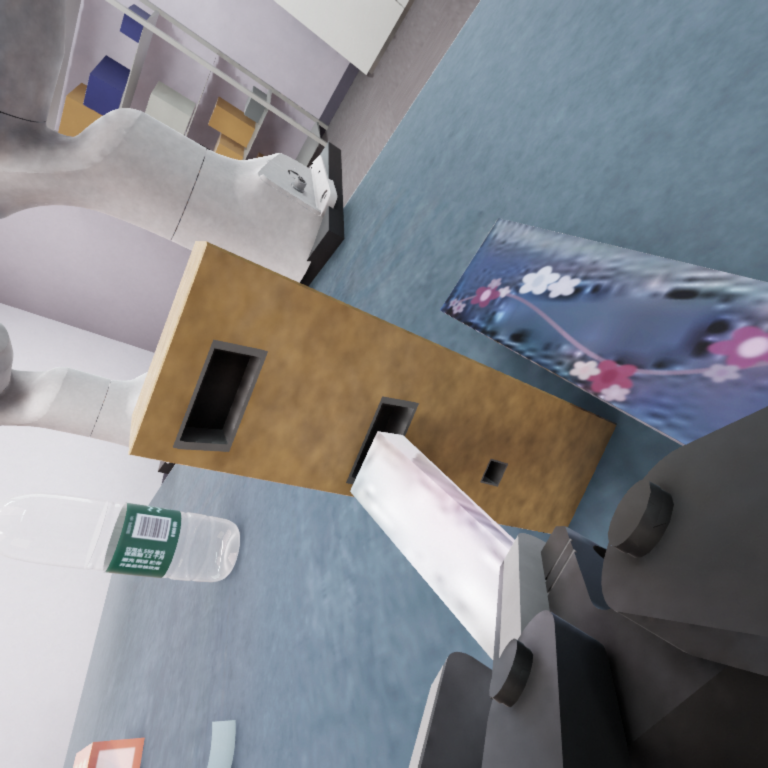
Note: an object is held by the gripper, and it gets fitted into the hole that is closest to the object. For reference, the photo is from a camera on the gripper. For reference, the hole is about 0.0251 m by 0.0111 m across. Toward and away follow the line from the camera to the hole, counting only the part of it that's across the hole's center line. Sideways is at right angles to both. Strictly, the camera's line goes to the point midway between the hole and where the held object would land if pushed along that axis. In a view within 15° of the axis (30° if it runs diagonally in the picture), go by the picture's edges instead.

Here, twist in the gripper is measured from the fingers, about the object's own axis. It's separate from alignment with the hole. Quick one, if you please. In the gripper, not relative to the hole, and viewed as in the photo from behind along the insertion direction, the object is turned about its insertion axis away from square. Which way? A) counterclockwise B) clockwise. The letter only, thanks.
A
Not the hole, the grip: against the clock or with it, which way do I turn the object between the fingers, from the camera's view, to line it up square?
with
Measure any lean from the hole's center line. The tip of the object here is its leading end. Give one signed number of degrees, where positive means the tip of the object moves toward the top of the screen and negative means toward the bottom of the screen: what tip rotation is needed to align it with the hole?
-2
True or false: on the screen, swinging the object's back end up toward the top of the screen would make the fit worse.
False
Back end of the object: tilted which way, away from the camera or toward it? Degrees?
Away from the camera, 9°
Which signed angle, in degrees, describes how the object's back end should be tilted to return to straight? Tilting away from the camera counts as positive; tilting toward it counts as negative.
-9°
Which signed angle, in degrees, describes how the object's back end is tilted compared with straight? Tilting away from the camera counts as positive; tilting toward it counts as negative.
+9°
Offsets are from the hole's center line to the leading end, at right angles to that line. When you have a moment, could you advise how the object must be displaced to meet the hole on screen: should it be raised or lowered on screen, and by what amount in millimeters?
Raised, 6 mm
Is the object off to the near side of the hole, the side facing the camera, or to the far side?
near
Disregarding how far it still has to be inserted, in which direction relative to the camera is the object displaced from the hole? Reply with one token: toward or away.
toward
